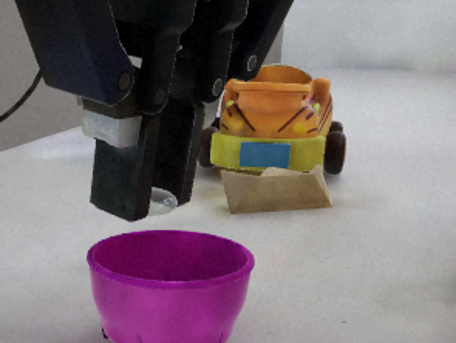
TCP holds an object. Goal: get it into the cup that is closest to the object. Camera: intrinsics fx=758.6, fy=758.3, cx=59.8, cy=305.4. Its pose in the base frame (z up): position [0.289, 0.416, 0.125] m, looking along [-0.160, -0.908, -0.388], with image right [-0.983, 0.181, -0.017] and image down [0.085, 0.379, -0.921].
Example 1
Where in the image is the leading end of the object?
(147, 209)
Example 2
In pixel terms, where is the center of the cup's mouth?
(169, 253)
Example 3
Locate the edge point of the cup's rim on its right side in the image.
(247, 255)
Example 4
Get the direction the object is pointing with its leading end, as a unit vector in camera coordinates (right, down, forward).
[0.01, 0.92, 0.39]
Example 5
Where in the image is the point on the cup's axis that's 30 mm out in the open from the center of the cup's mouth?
(173, 170)
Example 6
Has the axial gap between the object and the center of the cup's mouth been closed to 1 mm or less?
no
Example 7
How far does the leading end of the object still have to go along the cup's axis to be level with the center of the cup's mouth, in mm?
14 mm
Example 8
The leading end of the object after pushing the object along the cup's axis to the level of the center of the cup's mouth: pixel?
(146, 246)
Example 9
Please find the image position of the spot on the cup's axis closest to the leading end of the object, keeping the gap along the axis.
(171, 215)
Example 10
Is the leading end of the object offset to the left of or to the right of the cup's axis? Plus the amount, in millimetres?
8 mm left
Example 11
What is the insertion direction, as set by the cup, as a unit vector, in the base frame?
[0.00, 0.00, -1.00]
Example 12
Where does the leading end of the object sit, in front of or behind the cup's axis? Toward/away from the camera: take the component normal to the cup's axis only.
behind
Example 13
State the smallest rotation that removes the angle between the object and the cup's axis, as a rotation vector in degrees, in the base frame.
[0, 0, 0]
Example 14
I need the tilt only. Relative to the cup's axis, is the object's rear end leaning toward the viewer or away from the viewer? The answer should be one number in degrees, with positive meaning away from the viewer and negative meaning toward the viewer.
0
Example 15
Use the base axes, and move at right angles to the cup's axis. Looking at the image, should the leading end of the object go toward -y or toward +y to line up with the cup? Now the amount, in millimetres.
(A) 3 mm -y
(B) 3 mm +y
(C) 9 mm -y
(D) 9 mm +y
D
